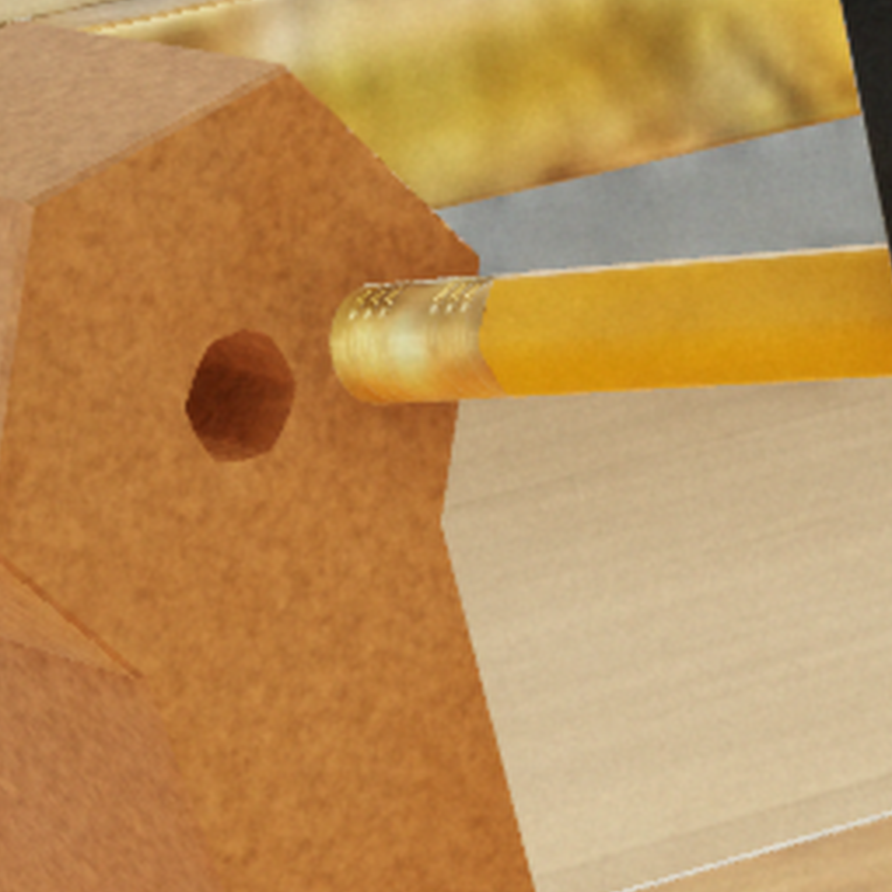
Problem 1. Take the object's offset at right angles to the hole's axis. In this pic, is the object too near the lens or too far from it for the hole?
Too near

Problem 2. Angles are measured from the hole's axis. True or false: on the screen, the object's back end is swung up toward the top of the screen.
True

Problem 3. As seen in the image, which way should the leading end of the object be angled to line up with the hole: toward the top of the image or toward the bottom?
top

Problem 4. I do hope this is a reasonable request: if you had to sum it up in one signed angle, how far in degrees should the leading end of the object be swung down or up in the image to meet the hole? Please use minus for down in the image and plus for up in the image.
+11°

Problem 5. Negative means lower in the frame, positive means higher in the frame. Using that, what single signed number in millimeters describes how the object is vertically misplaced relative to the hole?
+5.1 mm

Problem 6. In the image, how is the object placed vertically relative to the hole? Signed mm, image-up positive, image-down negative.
+5.1 mm
